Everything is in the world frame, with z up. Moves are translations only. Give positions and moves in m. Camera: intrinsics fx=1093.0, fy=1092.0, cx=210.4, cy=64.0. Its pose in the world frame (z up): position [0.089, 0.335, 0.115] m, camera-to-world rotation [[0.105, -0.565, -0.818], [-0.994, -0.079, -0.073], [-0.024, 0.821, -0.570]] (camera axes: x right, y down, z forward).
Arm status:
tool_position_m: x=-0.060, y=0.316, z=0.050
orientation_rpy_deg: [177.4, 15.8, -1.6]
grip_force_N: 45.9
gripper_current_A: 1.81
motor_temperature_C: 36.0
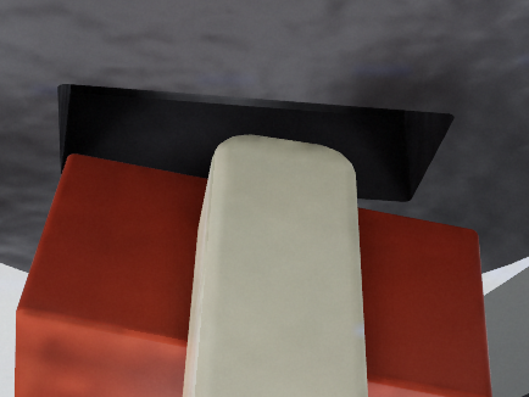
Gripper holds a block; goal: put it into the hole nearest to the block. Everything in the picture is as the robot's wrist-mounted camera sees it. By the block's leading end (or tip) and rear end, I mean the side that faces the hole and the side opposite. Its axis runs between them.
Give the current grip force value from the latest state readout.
45.9 N

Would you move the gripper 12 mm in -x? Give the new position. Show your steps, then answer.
Now at x=-0.060, y=0.316, z=0.050
Move by x=-0.012, y=0.000, z=0.000
x: -0.060 - 0.012 = -0.072
y: 0.316 + 0.000 = 0.316
z: 0.050 + 0.000 = 0.050
Final answer: x=-0.072, y=0.316, z=0.050

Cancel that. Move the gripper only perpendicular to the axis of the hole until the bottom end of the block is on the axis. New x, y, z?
x=-0.062, y=0.318, z=0.050
